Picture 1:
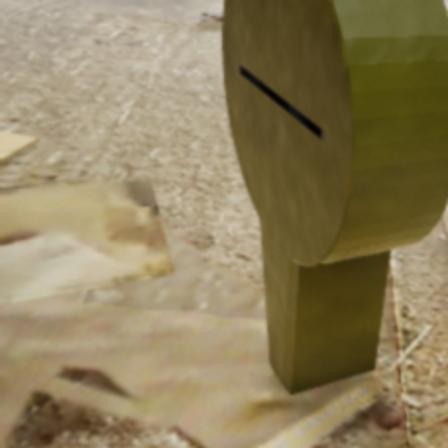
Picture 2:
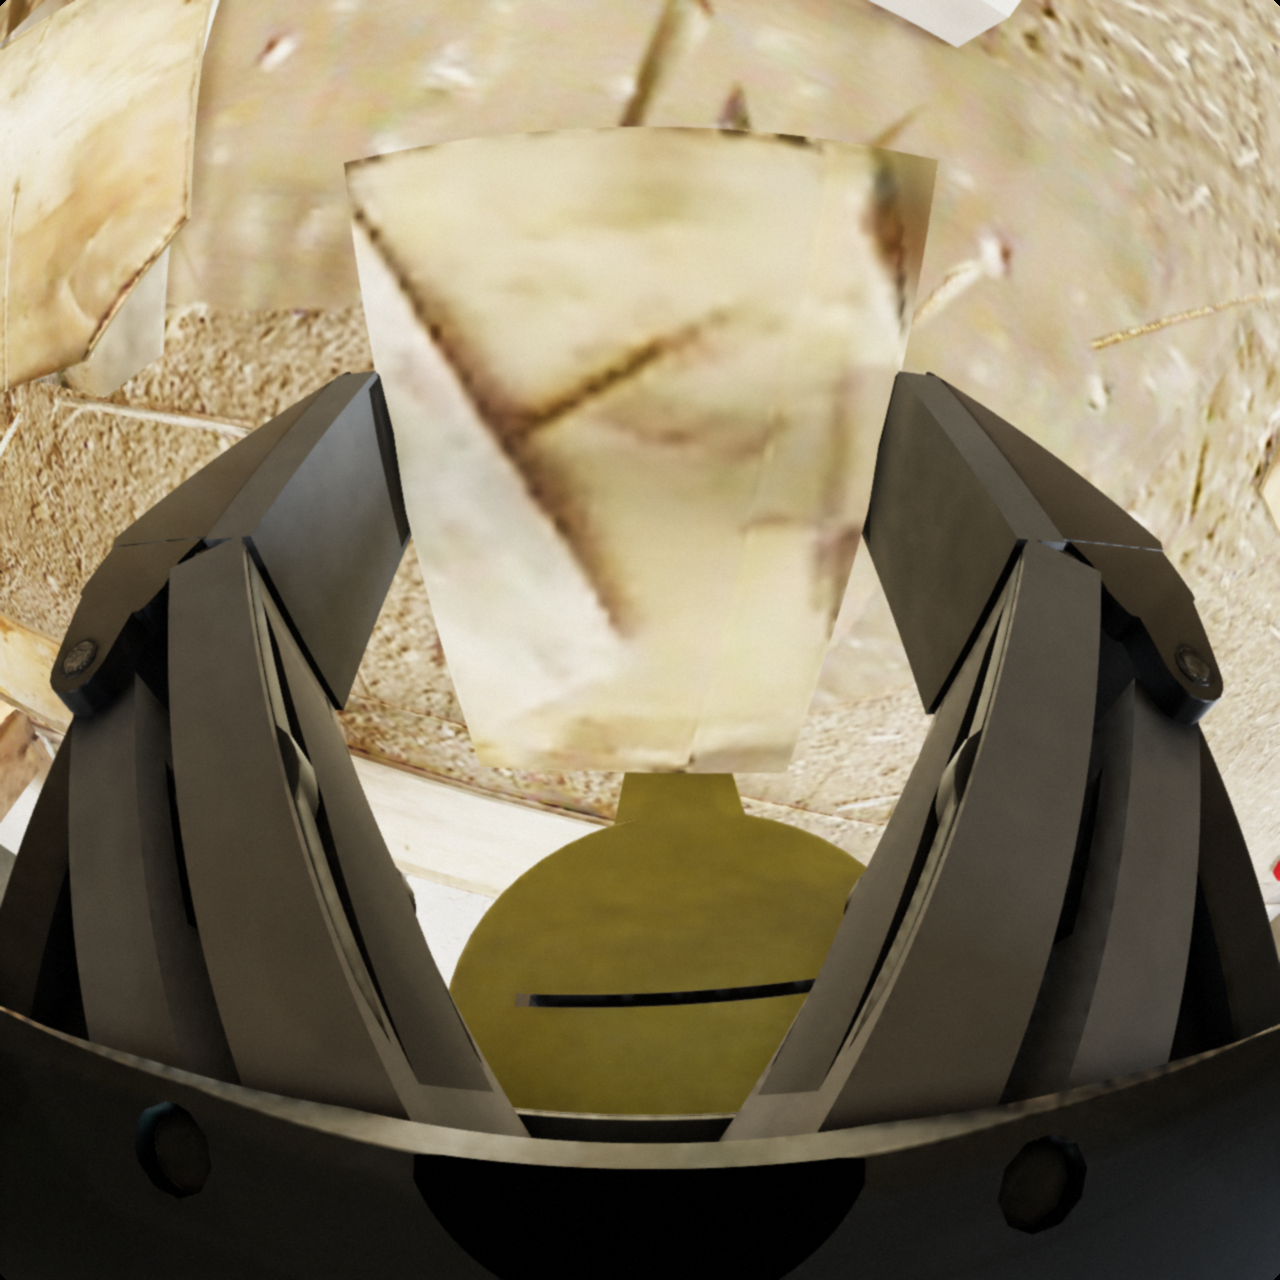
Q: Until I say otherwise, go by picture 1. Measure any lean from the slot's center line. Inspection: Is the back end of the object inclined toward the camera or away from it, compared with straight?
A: The back end is inclined 7.5° away from the camera.
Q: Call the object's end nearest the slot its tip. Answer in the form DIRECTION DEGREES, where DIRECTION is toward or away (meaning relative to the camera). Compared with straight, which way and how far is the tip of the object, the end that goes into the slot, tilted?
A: toward 7.5
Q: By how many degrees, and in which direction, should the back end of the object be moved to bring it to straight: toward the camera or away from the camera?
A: 7.5°, toward the camera
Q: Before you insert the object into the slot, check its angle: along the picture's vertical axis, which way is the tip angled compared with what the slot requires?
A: Down
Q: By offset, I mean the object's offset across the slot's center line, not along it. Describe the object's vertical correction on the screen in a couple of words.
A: Move it up
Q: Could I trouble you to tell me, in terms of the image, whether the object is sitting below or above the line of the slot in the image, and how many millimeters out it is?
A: Below, 32.6 mm
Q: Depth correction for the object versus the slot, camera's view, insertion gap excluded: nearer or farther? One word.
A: nearer
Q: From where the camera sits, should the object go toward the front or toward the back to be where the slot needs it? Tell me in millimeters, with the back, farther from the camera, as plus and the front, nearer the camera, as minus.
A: -6.6 mm
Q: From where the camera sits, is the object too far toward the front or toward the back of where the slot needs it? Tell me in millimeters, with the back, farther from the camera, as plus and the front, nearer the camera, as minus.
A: +6.6 mm
